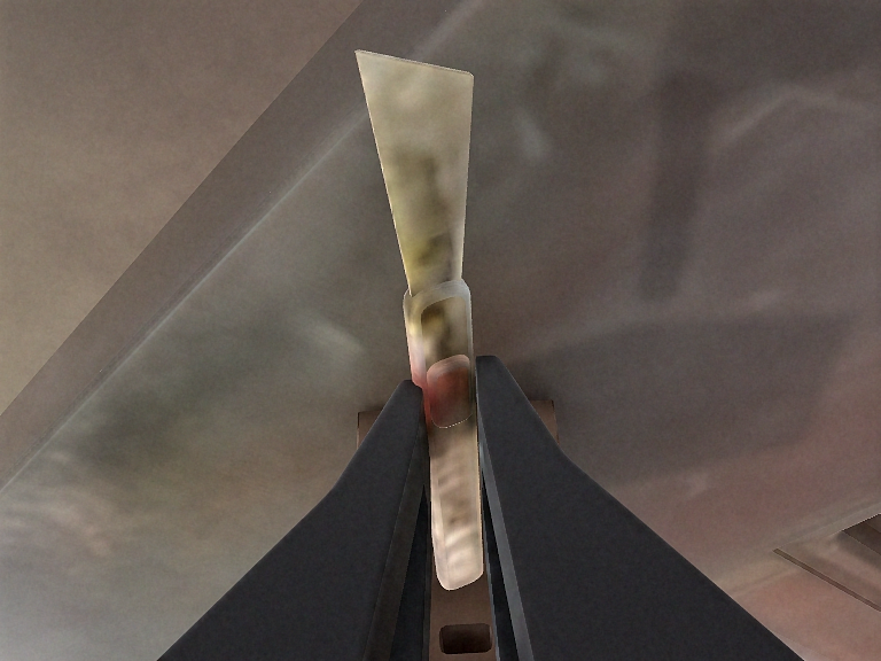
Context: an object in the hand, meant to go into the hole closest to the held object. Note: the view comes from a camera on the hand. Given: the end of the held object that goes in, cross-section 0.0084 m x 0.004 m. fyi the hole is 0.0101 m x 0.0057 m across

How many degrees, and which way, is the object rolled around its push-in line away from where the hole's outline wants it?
21° counterclockwise.
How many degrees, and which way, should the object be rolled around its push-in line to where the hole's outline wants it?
21° clockwise.
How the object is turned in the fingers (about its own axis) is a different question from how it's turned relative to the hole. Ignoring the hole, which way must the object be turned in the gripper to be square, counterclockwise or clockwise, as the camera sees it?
It must be turned clockwise in the gripper.
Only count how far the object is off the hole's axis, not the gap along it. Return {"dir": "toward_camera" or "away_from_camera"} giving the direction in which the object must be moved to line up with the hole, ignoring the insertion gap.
{"dir": "toward_camera"}
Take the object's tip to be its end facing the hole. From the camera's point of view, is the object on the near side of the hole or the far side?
The far side.
